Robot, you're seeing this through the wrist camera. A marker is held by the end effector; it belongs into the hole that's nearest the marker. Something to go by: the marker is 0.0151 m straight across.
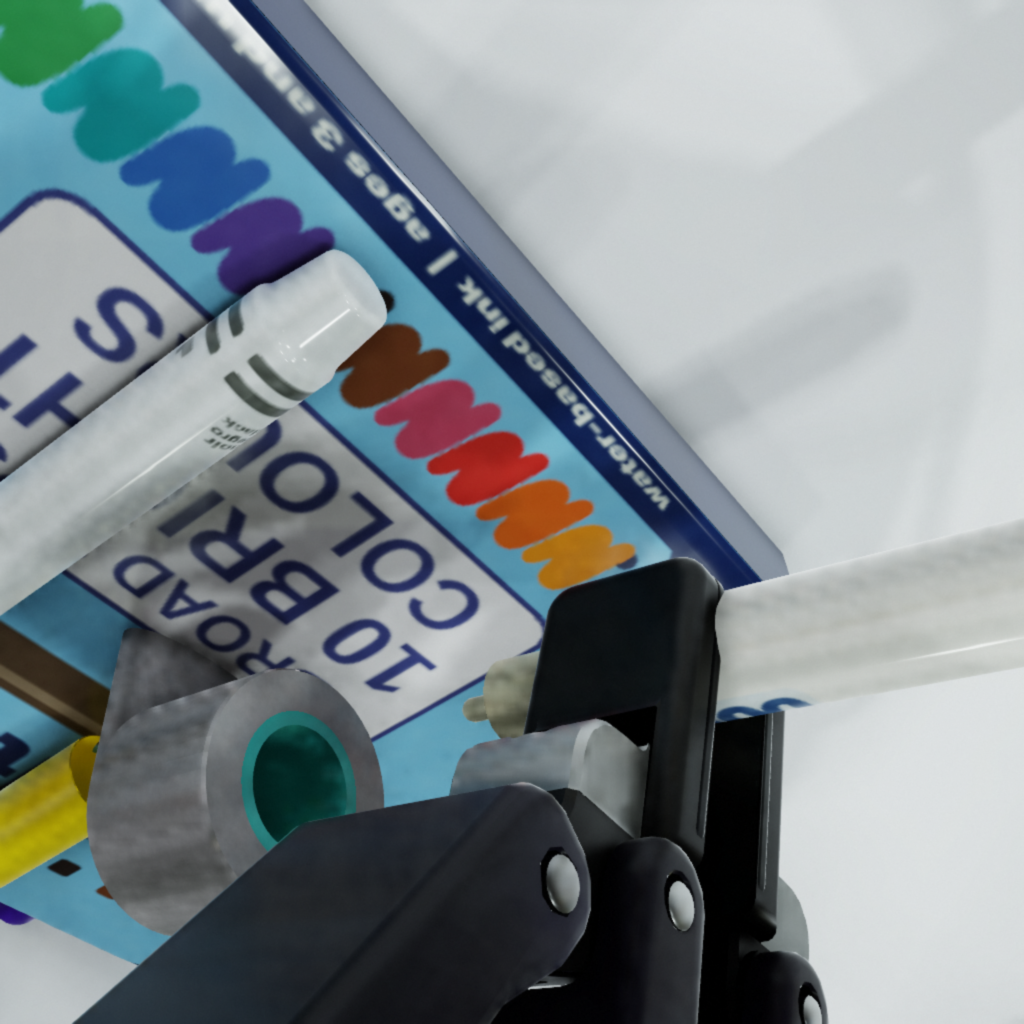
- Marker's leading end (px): (465, 711)
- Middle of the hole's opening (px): (301, 788)
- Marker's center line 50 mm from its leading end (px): (801, 639)
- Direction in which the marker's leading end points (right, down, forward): [-0.79, 0.26, 0.55]
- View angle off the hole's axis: 44.8°
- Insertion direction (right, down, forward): [-0.79, 0.29, 0.54]
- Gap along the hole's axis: 24 mm
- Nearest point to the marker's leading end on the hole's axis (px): (431, 756)
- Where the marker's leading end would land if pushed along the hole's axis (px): (338, 745)

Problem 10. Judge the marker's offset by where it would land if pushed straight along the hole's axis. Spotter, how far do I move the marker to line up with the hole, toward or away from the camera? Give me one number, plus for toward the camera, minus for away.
+9 mm

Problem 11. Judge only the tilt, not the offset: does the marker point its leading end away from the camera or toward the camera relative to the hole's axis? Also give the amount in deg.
Away, 0.6°

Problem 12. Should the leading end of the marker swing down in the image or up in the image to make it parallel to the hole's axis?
Down

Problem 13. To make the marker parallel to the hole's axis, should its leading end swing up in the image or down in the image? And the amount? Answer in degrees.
Down, 2.2°
